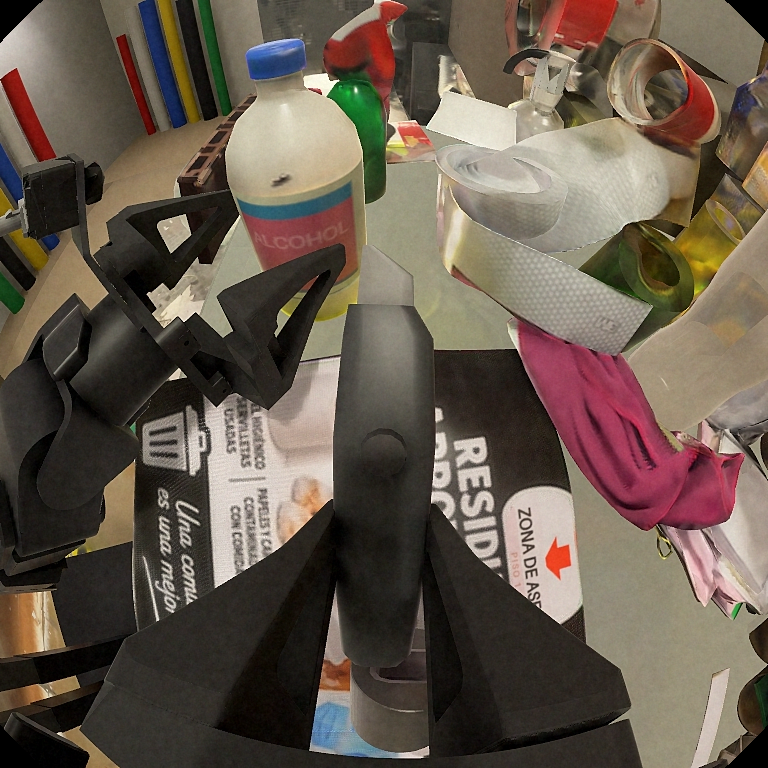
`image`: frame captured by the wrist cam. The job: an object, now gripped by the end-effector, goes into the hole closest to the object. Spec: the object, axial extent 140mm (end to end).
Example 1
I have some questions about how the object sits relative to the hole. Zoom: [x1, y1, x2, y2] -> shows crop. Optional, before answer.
[170, 370, 540, 740]
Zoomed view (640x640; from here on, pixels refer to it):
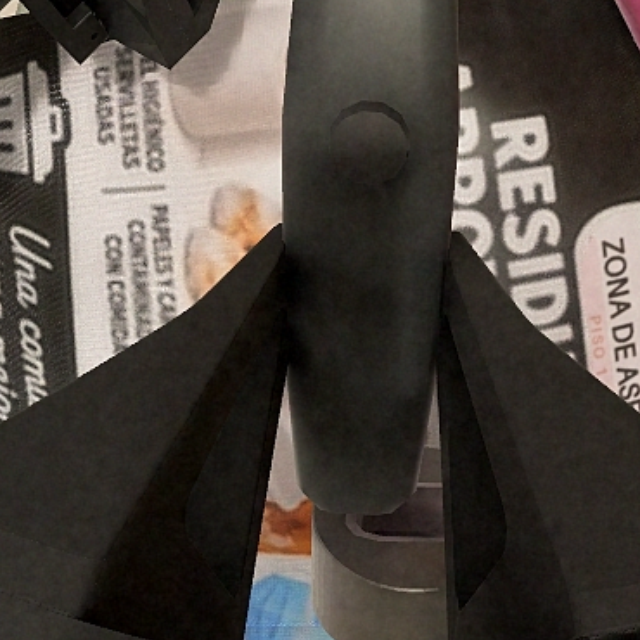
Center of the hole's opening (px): (413,511)
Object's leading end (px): (356,497)
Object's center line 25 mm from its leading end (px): (359,424)
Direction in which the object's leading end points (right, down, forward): [-0.04, 0.99, 0.13]
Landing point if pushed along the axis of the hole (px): (354,519)
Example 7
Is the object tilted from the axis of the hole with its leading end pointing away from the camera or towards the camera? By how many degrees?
0°
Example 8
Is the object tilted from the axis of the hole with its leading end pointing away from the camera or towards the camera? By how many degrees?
0°
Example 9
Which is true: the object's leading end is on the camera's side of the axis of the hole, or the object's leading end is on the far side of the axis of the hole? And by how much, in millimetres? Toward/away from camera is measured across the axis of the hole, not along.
4.5 mm to the camera's side
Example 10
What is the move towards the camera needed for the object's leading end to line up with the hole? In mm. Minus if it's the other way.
-4.5
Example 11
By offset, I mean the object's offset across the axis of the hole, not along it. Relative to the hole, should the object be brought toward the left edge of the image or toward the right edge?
It should be brought toward the right edge.
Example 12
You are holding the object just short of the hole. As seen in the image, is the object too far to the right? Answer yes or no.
No
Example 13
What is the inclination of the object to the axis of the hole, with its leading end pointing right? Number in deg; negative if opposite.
1
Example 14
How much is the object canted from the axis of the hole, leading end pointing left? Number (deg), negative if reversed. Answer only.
-1
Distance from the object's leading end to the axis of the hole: 13.9 mm
